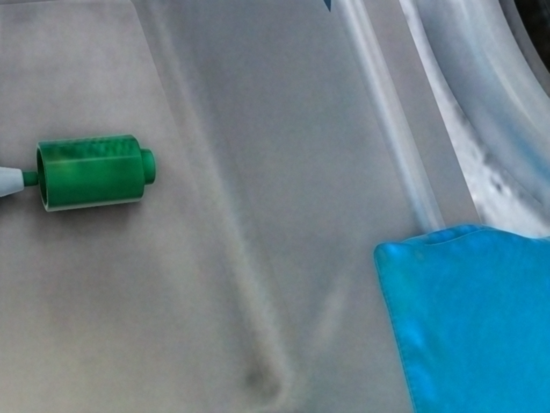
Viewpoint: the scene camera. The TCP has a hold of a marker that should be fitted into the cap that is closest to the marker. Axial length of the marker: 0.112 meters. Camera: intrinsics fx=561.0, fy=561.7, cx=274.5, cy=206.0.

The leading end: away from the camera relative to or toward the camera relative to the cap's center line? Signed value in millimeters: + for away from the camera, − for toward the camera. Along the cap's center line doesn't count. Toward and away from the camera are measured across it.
2.1

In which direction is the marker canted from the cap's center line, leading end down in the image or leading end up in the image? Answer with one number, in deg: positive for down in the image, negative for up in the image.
0.2

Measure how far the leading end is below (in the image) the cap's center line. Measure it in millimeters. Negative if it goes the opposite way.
0.2

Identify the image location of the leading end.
[37, 178]

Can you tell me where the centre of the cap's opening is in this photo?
[41, 176]

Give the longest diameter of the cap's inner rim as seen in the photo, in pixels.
58 px

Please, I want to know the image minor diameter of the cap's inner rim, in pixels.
7 px

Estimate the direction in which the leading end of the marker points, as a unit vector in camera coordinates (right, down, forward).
[0.87, -0.13, 0.48]

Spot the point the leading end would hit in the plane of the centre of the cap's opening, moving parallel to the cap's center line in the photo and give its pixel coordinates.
[40, 177]
